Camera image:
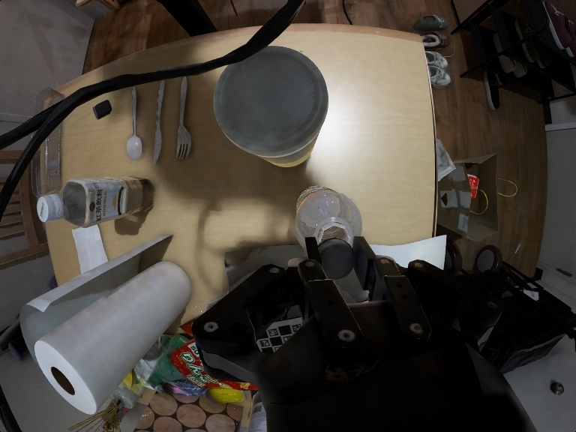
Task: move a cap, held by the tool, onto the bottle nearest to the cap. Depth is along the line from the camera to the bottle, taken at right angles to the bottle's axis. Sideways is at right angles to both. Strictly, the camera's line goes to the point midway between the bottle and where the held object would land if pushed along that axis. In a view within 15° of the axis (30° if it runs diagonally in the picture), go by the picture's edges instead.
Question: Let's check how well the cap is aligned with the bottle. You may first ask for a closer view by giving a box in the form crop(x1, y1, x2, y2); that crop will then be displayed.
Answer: crop(280, 190, 380, 290)
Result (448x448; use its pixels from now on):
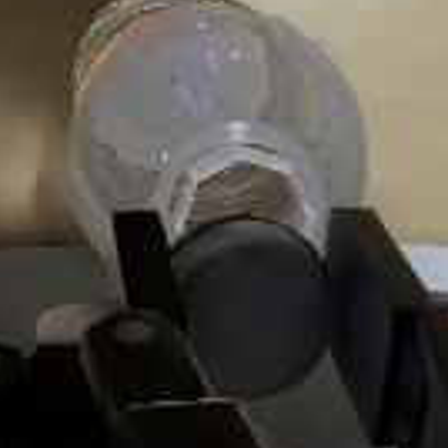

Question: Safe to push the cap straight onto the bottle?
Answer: No. Tilt the cap's back end 5° left and 4° away from the camera, pivoting on its leading end. Shift the cap 6.6 mm right and 7.0 mm toward the camera. Then slide it straight on.

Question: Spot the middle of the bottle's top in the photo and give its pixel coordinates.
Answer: (245, 221)

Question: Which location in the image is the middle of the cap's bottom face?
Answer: (239, 306)

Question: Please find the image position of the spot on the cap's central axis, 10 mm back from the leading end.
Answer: (251, 321)

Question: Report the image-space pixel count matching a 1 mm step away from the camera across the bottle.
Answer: 5.6

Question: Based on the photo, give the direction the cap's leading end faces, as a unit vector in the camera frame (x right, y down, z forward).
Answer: [0.00, -0.06, 1.00]

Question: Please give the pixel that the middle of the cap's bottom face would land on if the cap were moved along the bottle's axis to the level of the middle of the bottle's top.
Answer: (226, 273)
